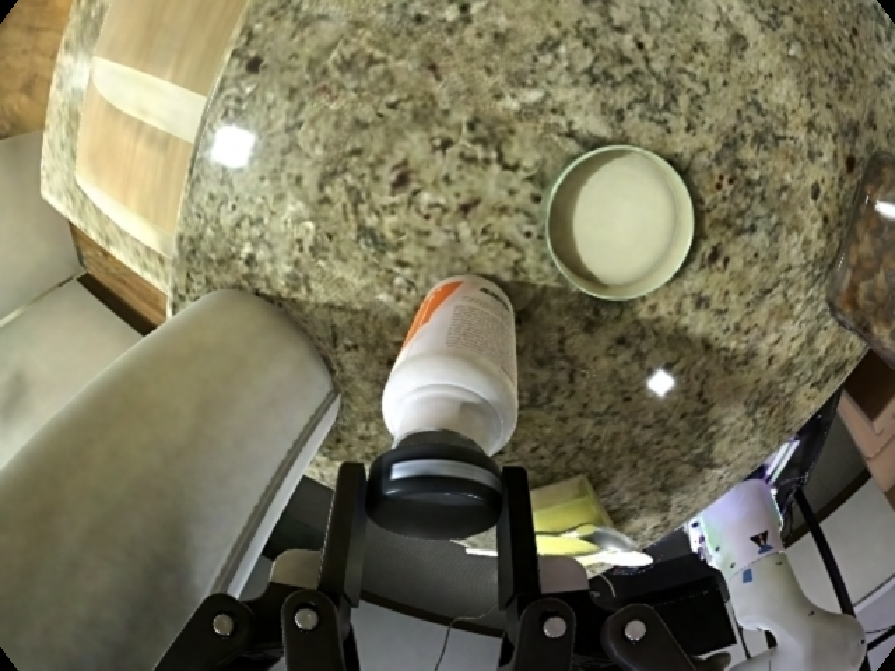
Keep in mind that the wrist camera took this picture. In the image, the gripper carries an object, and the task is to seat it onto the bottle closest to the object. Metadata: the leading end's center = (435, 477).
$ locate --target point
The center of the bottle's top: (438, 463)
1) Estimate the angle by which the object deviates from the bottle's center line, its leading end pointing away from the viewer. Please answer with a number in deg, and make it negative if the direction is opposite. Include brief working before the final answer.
Leading end at (435, 477)
10 mm back along its center line: (434, 507)
If it were straight, that would be at (429, 503)
The difference has a component of 2.7 px away from the viewer
At about 1.85 px/mm, that's 2.7 / 1.85 = 1.5 mm
Its tail end leans asin(1.5 / 10) = 9° that way, so its leading end points toward the viewer
Final answer: -9
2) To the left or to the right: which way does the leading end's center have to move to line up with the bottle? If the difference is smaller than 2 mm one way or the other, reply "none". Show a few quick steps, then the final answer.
Leading end at (435, 477), bottle at (438, 463)
Gap along the axis ≈ 6.4 mm
Pushed straight on, it lands at (438, 462)
Its miss has a component of 0.8 px to the left
Scale that way ≈ 3.15 px/mm
Offset = 0.8 / 3.15 = 0.3 mm
Final answer: none
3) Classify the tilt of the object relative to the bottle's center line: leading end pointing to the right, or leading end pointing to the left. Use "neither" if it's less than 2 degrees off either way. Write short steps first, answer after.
Leading end at (435, 477)
10 mm back along its center line: (434, 507)
If it were straight, that would be at (429, 503)
The difference has a component of 5.3 px to the right
At about 3.47 px/mm, that's 5.3 / 3.47 = 1.5 mm
Its tail end leans asin(1.5 / 10) = 9° that way, so its leading end points to the left
Final answer: Left
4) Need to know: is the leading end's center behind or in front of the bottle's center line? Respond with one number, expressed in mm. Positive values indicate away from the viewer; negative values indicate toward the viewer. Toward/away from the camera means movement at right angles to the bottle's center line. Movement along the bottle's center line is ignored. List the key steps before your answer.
Leading end at (435, 477), bottle at (438, 463)
Gap along the axis ≈ 6.4 mm
Pushed straight on, it lands at (438, 462)
Its miss has a component of 0.5 px toward the viewer
Scale that way ≈ 1.99 px/mm
Offset = 0.5 / 1.99 = 0.3 mm
Final answer: -0.3
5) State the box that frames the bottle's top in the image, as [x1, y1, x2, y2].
[390, 427, 488, 492]
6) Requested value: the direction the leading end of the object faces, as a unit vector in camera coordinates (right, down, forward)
[0.00, -0.64, 0.77]
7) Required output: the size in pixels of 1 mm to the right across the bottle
3.2
